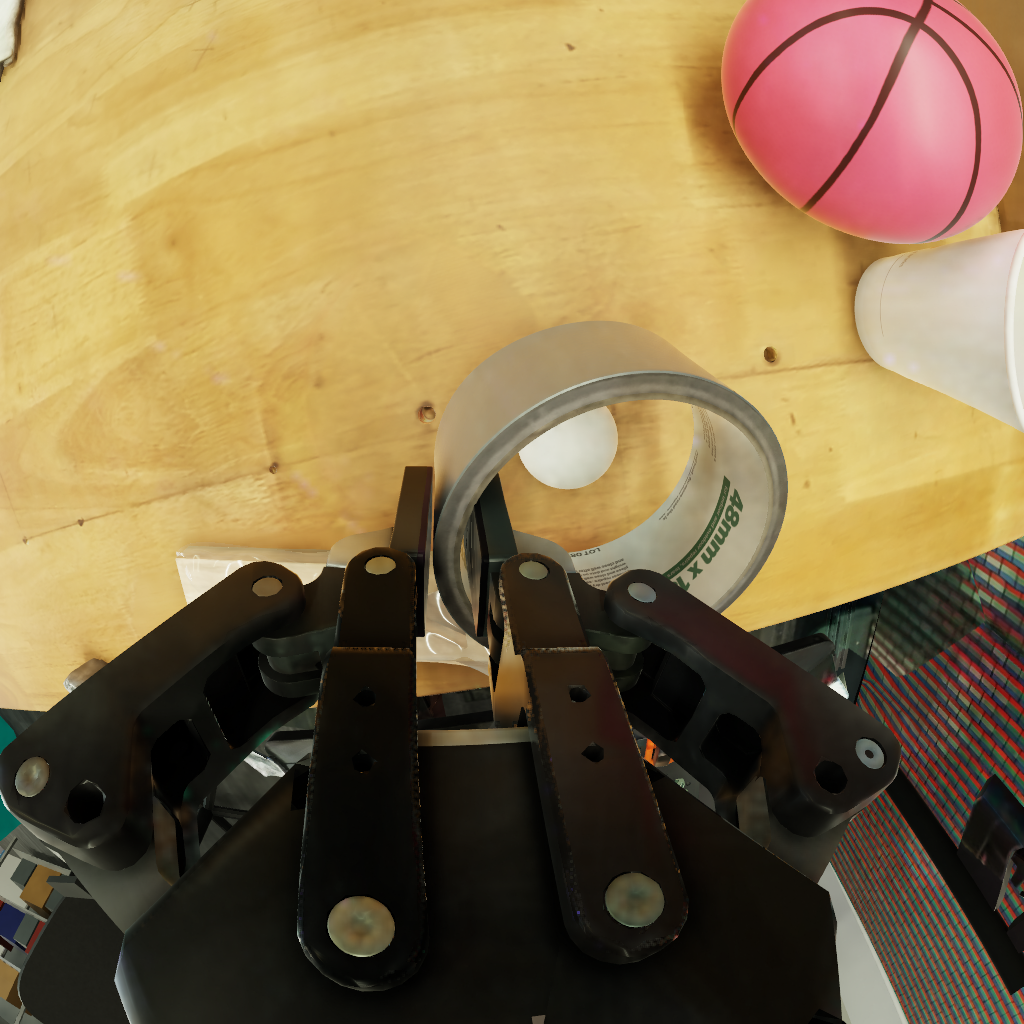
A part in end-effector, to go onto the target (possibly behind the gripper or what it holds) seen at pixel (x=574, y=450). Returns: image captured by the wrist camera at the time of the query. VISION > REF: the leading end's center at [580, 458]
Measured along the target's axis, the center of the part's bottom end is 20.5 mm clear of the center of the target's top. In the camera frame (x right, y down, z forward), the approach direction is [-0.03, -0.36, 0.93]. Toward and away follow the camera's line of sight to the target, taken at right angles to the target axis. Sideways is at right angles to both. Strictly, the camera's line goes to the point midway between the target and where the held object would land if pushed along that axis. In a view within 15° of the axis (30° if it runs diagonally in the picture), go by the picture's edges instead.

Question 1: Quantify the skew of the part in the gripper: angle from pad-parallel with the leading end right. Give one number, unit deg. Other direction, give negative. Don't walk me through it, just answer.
0
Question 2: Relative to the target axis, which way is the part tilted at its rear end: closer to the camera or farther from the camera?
farther
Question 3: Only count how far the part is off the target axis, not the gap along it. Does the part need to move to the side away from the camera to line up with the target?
Yes
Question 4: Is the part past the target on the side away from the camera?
No
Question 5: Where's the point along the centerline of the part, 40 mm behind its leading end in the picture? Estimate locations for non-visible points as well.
[618, 533]
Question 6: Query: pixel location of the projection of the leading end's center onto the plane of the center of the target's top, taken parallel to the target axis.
[571, 443]
